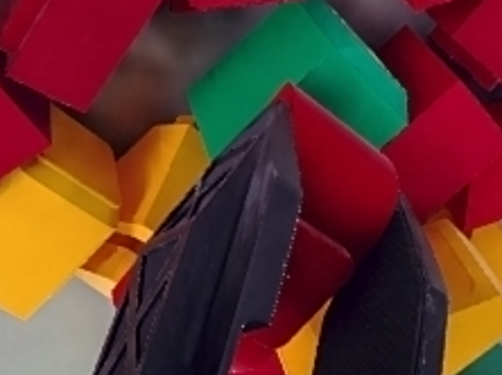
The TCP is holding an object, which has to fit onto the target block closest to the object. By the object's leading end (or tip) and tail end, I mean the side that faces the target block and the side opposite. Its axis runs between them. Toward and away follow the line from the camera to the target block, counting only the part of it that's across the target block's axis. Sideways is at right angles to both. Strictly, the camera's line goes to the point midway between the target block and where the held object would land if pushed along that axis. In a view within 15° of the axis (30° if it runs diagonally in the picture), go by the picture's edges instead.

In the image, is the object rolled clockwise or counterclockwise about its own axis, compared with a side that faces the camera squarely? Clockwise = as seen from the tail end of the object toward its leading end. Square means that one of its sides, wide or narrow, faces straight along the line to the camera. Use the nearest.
Counterclockwise
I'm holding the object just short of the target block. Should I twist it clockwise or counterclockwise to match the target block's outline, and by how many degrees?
Clockwise, 6 degrees.
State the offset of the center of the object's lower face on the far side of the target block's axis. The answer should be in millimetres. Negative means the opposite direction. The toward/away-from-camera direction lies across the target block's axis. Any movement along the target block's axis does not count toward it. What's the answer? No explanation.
5
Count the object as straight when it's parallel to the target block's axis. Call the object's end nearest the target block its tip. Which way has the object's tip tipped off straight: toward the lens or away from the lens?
Away from the lens, by 13°.
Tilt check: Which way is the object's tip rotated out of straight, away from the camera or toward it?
The tip is rotated 13° away from the camera.
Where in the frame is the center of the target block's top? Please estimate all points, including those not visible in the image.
(314, 139)
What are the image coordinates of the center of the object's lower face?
(248, 226)
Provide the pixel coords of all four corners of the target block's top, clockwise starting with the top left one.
(210, 158), (338, 44), (411, 121), (294, 221)
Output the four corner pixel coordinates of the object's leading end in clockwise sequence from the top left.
(287, 79), (388, 158), (216, 348), (110, 290)
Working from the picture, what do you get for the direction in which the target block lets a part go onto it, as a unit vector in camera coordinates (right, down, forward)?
[-0.27, -0.49, 0.82]
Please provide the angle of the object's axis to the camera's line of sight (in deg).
31
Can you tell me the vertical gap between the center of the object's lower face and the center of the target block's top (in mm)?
11
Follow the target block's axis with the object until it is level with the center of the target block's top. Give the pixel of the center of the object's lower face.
(236, 196)
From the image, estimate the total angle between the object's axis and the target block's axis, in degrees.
13
